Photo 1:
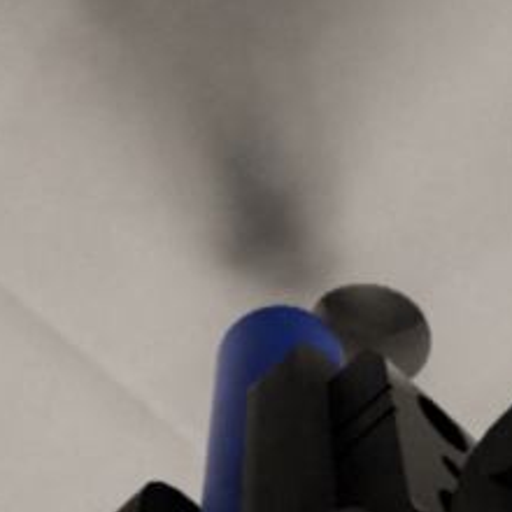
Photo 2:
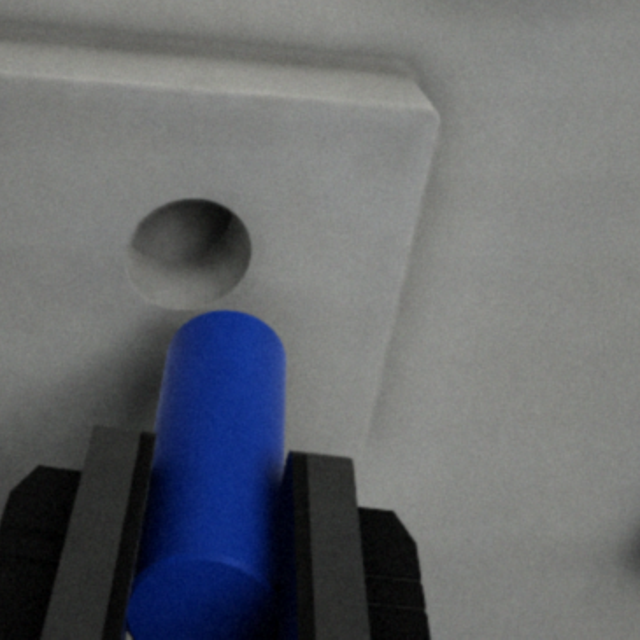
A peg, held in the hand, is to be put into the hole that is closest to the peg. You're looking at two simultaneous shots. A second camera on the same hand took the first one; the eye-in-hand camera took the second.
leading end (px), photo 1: (280, 362)
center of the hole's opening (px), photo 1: (367, 338)
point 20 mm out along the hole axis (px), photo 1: (350, 430)
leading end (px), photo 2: (226, 360)
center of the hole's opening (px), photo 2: (188, 255)
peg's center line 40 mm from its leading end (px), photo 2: (207, 558)
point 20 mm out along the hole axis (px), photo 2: (212, 334)
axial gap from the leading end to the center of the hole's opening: 11.5 mm
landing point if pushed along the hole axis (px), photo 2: (212, 315)
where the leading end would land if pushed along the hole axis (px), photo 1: (294, 313)

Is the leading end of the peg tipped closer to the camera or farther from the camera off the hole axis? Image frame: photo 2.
farther

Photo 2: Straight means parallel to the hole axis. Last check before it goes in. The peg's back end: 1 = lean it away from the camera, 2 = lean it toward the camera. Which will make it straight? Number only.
1

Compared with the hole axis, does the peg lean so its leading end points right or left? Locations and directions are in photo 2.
right

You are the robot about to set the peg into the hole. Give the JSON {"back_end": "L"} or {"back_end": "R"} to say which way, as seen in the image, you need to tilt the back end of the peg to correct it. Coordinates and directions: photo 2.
{"back_end": "R"}

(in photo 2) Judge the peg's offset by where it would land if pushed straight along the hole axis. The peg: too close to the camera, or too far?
Too far

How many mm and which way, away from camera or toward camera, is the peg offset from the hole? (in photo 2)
10.2 mm away from the camera.

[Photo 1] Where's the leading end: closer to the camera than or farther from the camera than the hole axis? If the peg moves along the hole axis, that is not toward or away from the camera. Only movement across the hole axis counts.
closer
